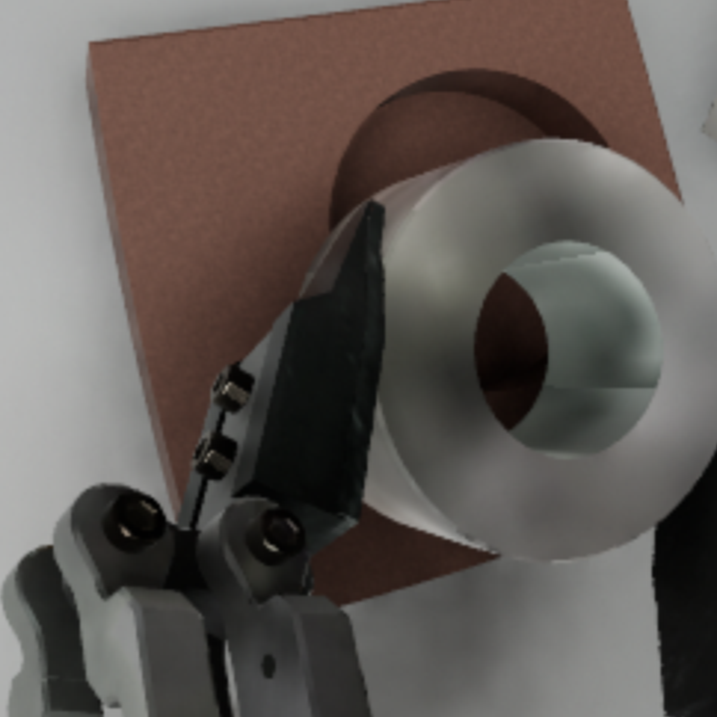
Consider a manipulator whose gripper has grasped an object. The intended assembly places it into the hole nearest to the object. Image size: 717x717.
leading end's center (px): (467, 352)
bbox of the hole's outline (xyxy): [329, 69, 635, 391]
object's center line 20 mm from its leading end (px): (528, 351)
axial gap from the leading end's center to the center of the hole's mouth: 24 mm
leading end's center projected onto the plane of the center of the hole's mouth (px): (422, 353)
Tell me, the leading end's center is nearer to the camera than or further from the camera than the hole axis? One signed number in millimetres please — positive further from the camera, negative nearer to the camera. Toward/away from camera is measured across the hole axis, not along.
-19
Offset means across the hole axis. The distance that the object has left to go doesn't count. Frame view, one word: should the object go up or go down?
up
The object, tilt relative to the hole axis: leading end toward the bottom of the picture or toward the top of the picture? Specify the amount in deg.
2° up
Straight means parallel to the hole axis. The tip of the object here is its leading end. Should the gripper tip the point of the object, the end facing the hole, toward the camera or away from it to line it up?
Away from it
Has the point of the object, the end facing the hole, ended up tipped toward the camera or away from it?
Toward the camera
